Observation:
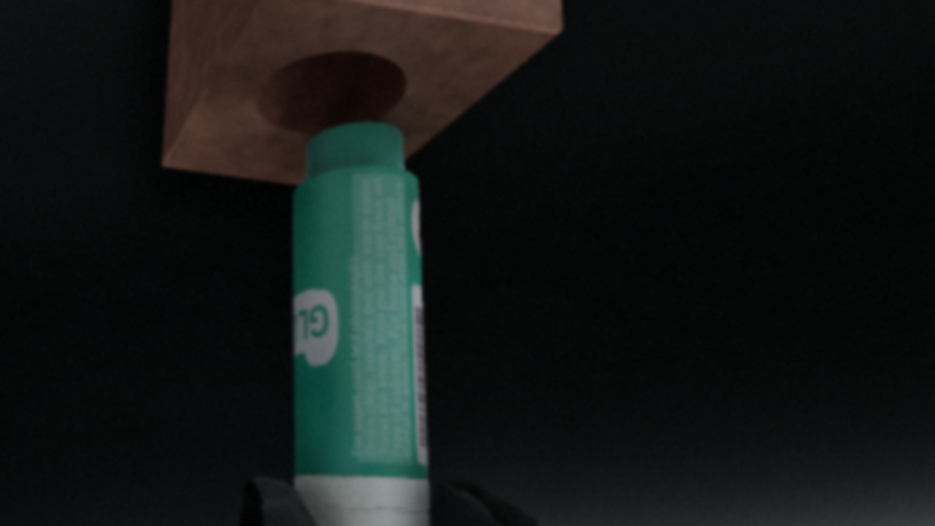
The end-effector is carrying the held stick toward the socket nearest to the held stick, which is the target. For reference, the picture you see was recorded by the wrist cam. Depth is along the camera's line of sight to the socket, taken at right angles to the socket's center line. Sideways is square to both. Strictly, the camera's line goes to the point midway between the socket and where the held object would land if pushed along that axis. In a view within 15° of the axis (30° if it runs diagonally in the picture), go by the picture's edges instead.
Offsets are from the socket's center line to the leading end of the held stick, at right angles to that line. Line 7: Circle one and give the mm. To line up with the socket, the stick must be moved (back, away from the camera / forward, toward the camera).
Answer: Forward, toward the camera, 13.3 mm
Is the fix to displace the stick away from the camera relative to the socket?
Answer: No
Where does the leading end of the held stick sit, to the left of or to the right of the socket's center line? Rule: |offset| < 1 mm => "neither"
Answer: right
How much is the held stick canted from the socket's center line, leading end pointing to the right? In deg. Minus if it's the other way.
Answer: -1
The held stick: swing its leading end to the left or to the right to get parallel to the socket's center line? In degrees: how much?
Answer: right, 1°
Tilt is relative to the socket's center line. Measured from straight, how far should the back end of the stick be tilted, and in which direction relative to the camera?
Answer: 4°, toward the camera
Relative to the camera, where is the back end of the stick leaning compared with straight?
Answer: Away from the camera
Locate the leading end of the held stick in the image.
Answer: (353,143)
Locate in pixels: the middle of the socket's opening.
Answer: (328,95)
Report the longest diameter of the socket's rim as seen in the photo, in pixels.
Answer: 153 px
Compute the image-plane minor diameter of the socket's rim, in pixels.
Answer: 79 px
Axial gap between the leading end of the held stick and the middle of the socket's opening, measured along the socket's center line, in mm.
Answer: 1.1 mm
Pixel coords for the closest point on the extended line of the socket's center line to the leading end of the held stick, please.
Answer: (328,102)
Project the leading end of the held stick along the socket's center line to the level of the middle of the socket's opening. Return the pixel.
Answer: (353,137)
